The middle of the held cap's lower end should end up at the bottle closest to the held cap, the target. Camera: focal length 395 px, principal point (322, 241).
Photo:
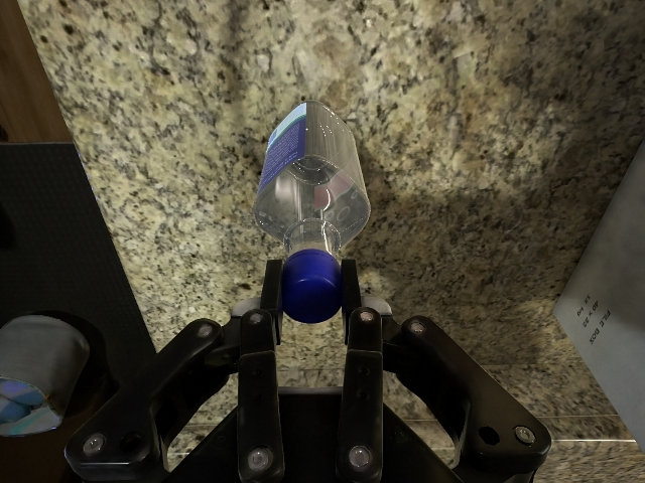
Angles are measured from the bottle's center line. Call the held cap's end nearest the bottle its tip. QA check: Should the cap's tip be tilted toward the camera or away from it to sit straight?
The tip should be tilted 4.7° toward the camera.

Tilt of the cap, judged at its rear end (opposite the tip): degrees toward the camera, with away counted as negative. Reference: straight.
4.7°

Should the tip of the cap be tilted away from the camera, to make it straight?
No

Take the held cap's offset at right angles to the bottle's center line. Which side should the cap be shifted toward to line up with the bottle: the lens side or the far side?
the far side

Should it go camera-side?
No.

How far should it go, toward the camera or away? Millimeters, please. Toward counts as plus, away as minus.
-1.9 mm
